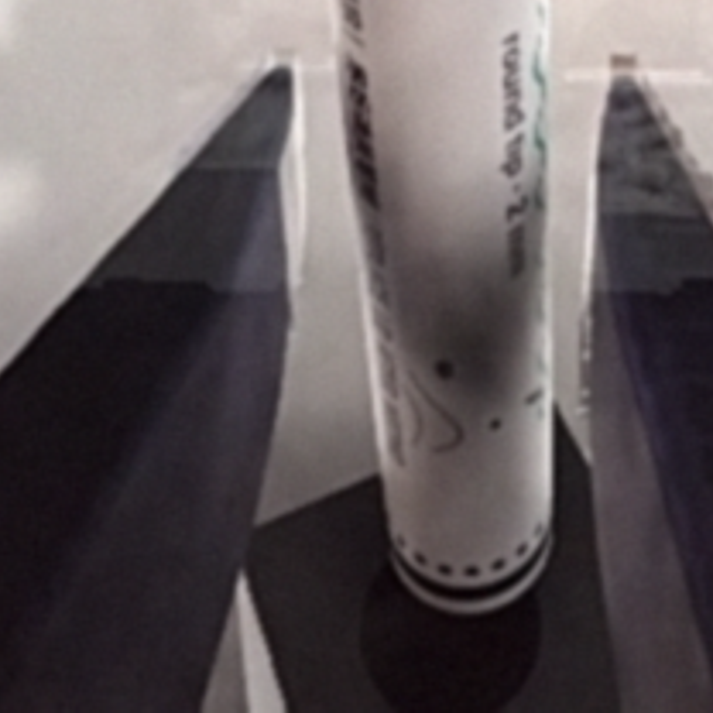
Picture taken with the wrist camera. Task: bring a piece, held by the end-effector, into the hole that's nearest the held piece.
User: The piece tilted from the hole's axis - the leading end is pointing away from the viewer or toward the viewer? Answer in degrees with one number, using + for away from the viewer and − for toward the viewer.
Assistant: 1.5
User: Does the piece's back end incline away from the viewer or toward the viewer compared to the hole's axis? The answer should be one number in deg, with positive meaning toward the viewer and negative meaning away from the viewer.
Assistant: 1.5
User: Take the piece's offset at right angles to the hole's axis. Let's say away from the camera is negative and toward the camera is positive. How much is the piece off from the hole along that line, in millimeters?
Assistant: -5.7 mm
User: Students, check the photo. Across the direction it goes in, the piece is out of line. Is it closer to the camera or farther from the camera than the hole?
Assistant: Farther
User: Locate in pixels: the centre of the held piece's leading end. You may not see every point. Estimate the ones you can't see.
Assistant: (472, 555)
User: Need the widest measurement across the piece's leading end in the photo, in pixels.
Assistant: 136 px
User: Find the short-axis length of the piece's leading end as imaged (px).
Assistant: 129 px
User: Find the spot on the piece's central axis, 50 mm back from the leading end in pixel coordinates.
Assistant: (451, 207)
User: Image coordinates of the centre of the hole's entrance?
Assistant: (450, 624)
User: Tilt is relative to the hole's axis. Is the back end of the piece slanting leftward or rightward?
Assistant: It slants leftward.
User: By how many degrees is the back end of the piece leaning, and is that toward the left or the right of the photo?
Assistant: 3.3°, toward the left.
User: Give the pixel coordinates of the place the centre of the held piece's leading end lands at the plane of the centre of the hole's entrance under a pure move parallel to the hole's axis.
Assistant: (471, 562)
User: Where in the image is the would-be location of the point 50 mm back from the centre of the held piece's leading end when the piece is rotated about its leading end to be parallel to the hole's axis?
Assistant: (489, 194)
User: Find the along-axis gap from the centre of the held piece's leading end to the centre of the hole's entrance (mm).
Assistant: 1.2 mm
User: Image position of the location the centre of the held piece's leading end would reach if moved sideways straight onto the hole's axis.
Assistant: (451, 617)
